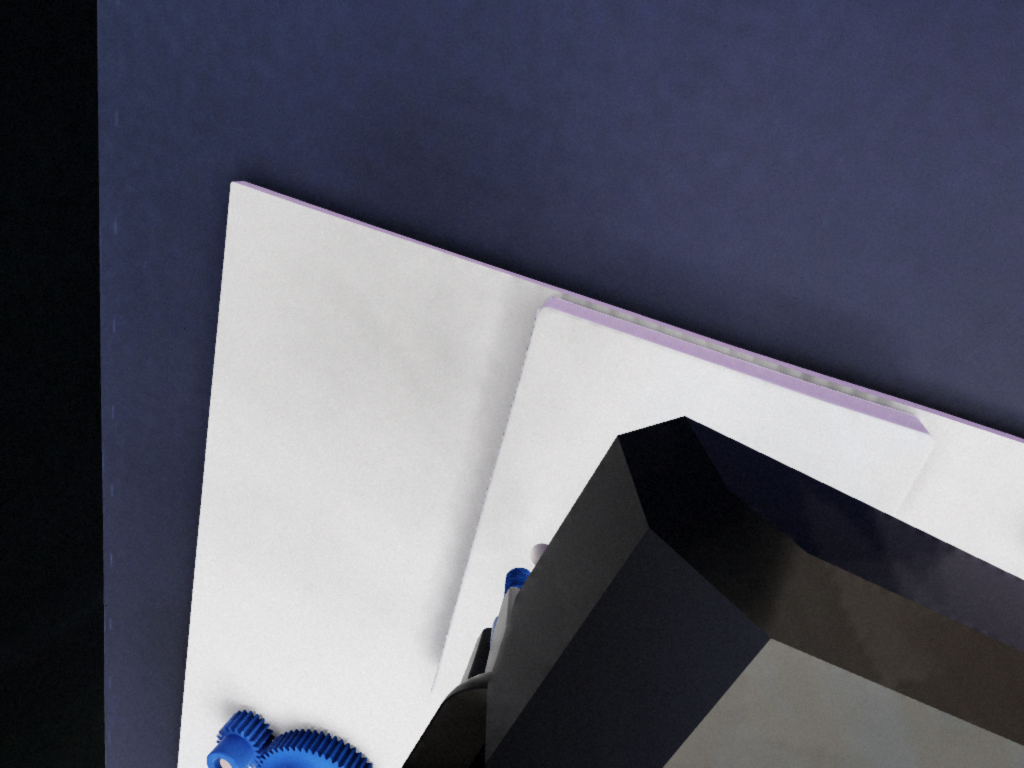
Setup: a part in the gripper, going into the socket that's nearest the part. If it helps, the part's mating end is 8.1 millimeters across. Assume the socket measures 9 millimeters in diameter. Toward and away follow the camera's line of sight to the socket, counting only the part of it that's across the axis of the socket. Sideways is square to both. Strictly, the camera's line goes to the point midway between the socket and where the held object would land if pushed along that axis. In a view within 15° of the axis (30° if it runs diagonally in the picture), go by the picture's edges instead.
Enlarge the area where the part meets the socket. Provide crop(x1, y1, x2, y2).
crop(480, 530, 580, 630)
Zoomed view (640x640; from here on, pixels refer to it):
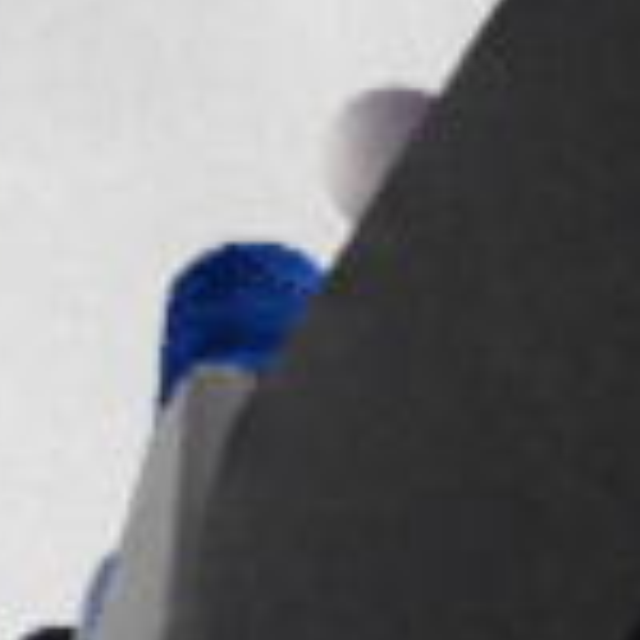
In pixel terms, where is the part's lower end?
[251, 306]
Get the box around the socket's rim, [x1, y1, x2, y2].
[319, 89, 499, 252]
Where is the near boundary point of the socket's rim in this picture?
[442, 99]
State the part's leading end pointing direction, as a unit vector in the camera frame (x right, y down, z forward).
[0.06, -0.37, 0.93]
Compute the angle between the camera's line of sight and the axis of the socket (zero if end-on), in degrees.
35.0
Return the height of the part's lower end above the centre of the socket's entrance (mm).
14
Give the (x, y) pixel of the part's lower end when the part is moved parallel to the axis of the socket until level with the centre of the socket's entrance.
[329, 146]
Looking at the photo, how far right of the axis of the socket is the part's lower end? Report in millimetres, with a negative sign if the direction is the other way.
-4
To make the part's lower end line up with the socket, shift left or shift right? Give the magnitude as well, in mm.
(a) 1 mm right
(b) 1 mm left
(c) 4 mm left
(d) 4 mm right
d
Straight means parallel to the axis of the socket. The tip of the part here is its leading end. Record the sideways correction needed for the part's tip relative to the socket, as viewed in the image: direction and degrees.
Right, 13.7°
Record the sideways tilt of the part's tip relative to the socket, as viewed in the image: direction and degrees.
Left, 13.7°
